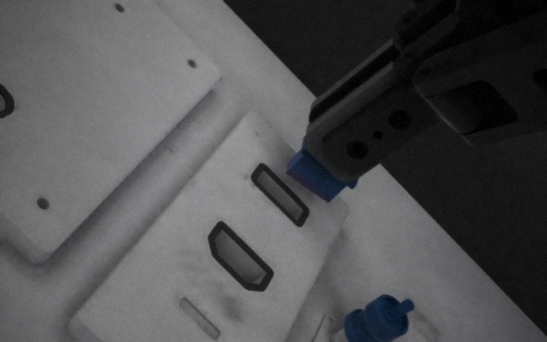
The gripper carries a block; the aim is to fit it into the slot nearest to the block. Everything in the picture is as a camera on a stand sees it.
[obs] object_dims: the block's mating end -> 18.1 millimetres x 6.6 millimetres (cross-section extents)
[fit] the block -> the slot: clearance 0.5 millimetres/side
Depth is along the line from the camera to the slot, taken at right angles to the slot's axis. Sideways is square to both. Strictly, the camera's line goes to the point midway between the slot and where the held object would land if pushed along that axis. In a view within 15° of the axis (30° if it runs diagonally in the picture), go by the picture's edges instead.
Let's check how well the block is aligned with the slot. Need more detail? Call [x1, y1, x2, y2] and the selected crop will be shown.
[220, 130, 340, 250]
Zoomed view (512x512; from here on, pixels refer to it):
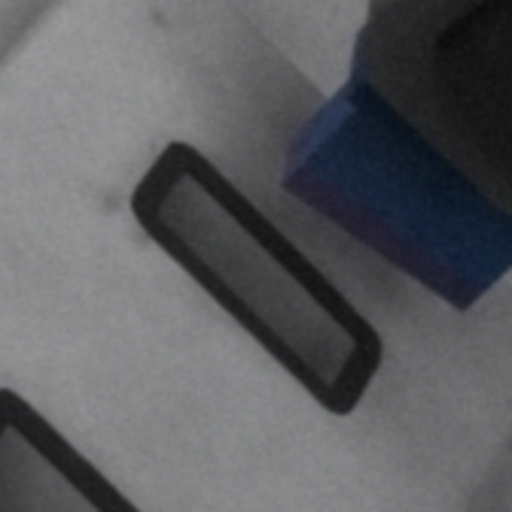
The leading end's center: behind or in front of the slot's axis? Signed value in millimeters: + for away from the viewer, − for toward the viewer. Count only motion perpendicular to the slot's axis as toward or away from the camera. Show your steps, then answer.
Leading end at [375, 226], slot at [259, 277]
Gap along the axis ≈ 7.8 mm
Pushed straight in, it lands at [311, 276]
Its miss has a component of 41.2 px away from the viewer
Scale that way ≈ 7.47 px/mm
Offset = 41.2 / 7.47 = 5.5 mm
=> 5.5
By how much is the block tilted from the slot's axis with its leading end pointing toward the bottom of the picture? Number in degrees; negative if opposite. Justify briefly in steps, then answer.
Leading end at [375, 226]
10 mm back along its center line: [457, 147]
If it were straight, that would be at [461, 161]
The difference has a component of 13.7 px toward the top of the picture
At about 13.1 px/mm, that's 13.7 / 13.1 = 1.0 mm
Its back end leans asin(1.0 / 10) = 6° that way, so its leading end points toward the bottom of the picture
=> 6
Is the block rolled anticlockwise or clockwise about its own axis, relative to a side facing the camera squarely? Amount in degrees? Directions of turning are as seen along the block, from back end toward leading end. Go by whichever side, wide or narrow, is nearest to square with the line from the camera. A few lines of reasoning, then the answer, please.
Across its leading end, its midline runs from [284, 163] to [465, 289]
Square to the camera, that would run from [294, 144] to [456, 309]
So it's rolled about 20° anticlockwise
=> anticlockwise, 20°
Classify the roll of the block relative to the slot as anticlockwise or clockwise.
anticlockwise
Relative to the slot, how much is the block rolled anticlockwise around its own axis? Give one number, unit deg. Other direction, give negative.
12
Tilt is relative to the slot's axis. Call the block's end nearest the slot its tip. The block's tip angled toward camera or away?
toward
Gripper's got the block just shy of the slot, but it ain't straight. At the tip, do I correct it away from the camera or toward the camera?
Away
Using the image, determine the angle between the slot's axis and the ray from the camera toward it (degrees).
54°
